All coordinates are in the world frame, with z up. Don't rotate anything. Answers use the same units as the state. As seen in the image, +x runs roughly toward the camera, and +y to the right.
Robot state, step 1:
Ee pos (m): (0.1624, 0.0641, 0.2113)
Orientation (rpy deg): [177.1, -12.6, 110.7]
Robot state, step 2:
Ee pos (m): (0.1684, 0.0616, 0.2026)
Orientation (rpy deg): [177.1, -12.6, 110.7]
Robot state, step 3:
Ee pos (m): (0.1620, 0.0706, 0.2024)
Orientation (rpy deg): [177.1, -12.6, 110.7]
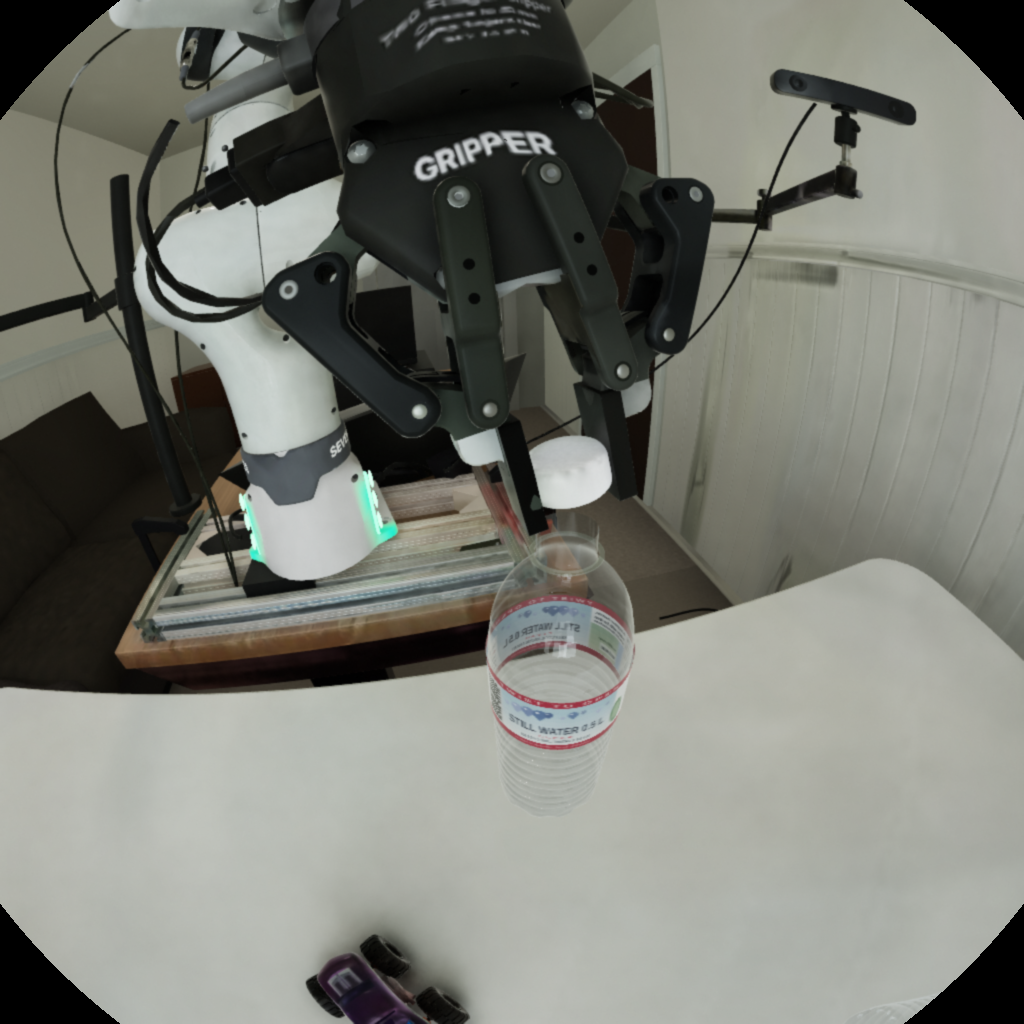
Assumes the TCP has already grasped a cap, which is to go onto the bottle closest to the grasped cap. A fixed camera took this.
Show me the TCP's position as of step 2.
(0.1684, 0.0616, 0.2026)

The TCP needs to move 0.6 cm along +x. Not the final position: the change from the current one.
(0.0060, 0.0000, 0.0000)

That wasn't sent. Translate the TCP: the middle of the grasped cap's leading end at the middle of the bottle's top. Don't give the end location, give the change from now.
(-0.0004, -0.0003, -0.0171)
